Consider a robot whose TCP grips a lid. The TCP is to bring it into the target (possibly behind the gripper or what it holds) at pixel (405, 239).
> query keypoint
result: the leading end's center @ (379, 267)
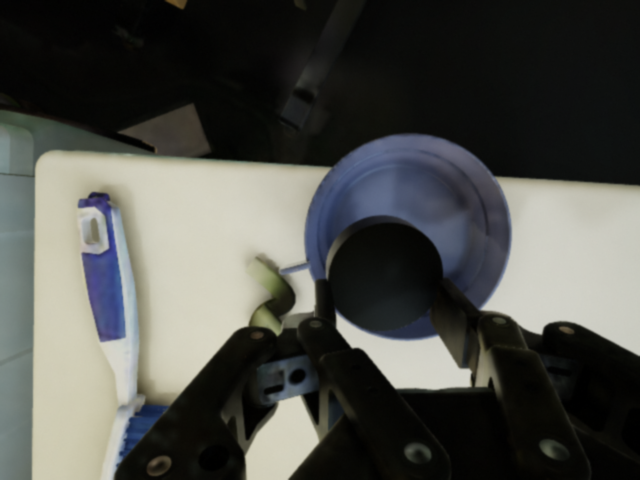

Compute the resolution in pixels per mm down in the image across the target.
1.9

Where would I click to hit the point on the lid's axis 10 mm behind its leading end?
(383, 275)

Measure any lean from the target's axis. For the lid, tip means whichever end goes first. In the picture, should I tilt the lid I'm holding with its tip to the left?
No

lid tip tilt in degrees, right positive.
-10

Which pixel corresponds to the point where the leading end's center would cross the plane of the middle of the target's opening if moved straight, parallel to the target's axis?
(377, 259)

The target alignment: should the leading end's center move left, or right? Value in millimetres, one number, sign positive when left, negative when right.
-14

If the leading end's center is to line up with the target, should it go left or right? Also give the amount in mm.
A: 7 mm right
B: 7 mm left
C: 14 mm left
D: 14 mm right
D

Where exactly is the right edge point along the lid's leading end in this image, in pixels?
(431, 265)

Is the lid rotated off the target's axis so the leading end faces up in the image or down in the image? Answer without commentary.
up

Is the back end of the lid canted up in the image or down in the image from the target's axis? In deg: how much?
11° down

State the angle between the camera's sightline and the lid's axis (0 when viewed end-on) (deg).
23

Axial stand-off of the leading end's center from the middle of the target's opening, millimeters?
Hard to tell when looking along the axis: probably 9 to 30 mm. A look from the side would settle it.

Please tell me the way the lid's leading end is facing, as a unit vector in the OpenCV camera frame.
[-0.05, -0.28, 0.96]

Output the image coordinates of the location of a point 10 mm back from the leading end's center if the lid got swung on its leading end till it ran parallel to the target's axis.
(379, 271)

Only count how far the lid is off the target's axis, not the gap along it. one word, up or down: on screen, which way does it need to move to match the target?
up
